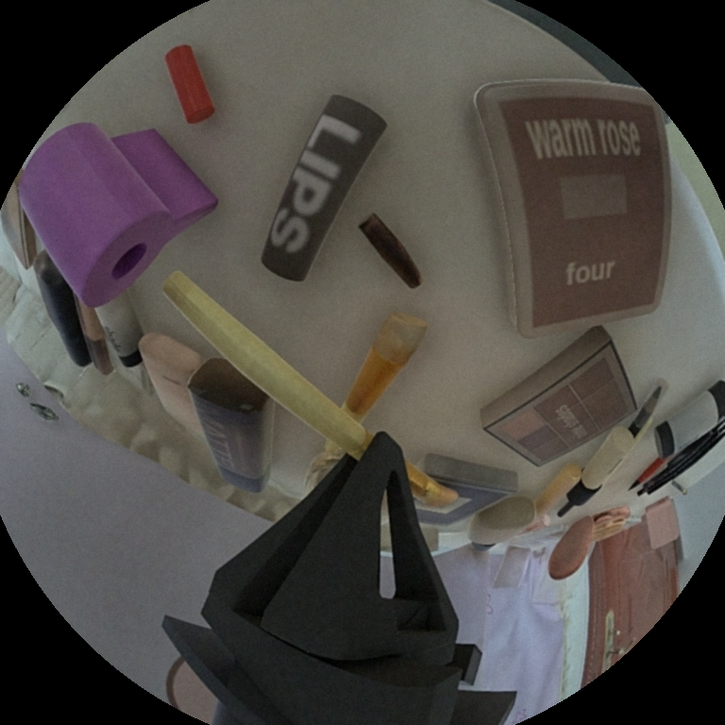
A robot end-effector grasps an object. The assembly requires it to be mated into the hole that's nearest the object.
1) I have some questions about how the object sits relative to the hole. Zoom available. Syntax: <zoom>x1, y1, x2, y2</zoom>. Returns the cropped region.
<zoom>110, 190, 310, 390</zoom>
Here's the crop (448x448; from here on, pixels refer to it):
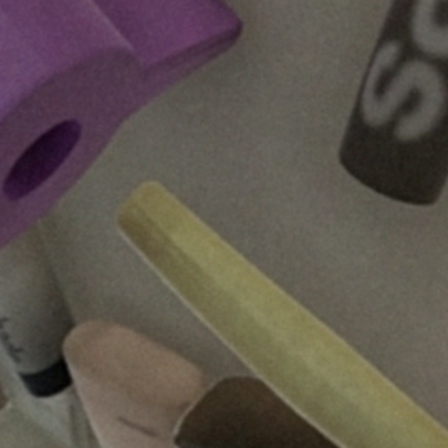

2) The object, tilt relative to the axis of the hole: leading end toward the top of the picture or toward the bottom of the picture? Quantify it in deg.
3 degrees down

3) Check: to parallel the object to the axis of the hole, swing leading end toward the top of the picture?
yes

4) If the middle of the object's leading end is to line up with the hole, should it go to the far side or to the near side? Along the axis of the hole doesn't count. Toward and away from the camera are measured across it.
near side

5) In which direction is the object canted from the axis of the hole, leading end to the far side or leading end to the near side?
near side
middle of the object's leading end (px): [131, 199]
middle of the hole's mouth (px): [42, 160]
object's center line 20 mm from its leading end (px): [246, 308]
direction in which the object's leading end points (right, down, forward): [-0.61, -0.62, -0.50]
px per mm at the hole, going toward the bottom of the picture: 8.8
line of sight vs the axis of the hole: 67 degrees
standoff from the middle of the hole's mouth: 11 mm
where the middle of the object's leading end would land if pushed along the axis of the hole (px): [77, 137]
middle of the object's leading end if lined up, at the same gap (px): [98, 225]
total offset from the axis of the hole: 6 mm
